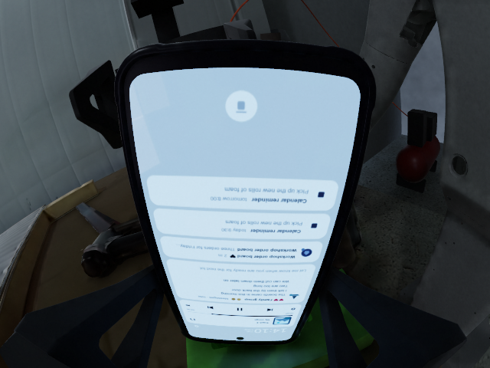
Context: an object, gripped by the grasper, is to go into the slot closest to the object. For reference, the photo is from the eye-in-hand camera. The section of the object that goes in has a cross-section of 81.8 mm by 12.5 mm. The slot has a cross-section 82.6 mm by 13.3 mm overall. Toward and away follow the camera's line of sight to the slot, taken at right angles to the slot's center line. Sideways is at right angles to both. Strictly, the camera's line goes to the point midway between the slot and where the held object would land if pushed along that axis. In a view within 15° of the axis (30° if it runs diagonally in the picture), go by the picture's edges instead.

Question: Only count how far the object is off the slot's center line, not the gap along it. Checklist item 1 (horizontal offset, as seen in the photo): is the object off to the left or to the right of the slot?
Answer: Left
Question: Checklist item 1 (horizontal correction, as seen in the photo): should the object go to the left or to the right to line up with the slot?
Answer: Right
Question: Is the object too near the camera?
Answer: Yes
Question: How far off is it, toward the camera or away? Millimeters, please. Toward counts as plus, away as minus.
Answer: +3.2 mm
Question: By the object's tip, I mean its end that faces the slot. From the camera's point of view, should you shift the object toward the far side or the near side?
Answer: The far side
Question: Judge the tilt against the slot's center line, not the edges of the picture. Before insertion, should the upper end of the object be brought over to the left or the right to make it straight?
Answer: left
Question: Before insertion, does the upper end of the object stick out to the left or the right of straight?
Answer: right
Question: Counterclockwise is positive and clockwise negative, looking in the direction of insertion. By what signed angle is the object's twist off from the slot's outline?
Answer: -13°
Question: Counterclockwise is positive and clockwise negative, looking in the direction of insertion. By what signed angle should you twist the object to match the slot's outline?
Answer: +13°
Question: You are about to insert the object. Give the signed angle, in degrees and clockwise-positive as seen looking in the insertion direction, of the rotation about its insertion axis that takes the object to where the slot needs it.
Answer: -13°
